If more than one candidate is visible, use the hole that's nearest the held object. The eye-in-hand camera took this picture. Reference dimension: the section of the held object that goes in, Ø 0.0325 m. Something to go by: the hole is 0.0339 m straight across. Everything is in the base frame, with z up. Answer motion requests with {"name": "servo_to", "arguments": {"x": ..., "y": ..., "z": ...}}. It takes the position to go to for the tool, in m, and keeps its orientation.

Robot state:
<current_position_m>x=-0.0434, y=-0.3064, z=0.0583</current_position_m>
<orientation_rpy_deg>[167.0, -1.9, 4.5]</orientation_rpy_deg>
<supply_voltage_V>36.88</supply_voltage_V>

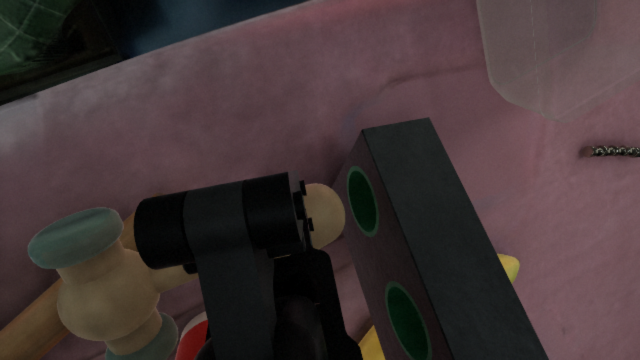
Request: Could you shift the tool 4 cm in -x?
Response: {"name": "servo_to", "arguments": {"x": -0.0834, "y": -0.3064, "z": 0.0583}}
